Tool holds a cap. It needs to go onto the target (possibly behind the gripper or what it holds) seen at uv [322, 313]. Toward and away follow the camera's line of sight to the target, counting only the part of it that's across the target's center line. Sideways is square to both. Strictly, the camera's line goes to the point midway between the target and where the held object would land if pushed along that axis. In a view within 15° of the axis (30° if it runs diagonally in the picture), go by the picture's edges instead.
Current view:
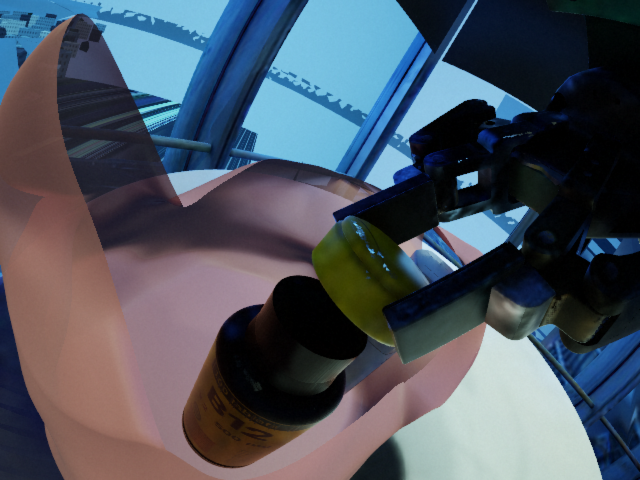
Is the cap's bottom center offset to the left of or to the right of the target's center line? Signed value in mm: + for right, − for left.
5.1
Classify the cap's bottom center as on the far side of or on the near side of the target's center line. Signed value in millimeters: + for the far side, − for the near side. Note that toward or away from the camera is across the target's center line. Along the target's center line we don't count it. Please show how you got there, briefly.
Bottom at [362, 293], target at [322, 313]
Gap along the axis ≈ 7.8 mm
Pushed straight on, it lands at [348, 309]
Its miss has a component of 19.1 px to the far side
Scale that way ≈ 1.85 px/mm
Offset = 19.1 / 1.85 = 10.3 mm
Final answer: 10.3
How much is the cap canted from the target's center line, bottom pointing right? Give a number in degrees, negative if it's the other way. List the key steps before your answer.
Bottom at [362, 293]
10 mm back along its center line: [385, 271]
If it were straight, that would be at [381, 269]
The difference has a component of 4.5 px right
At about 3.37 px/mm, that's 4.5 / 3.37 = 1.3 mm
Its upper end leans asin(1.3 / 10) = 7° that way, so its bottom points left
Final answer: -7
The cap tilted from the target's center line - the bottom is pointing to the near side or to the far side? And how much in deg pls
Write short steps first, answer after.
Bottom at [362, 293]
10 mm back along its center line: [385, 271]
If it were straight, that would be at [381, 269]
The difference has a component of 1.9 px to the far side
At about 1.28 px/mm, that's 1.9 / 1.28 = 1.5 mm
Its upper end leans asin(1.5 / 10) = 9° that way, so its bottom points to the near side
Final answer: 9° to the near side
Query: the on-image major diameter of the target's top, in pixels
109
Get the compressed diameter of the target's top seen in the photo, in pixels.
65
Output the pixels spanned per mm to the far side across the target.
2.0
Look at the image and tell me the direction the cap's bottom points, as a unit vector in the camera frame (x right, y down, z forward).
[-0.65, 0.70, 0.30]
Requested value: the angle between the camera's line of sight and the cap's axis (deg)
71
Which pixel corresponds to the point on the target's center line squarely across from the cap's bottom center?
[337, 296]
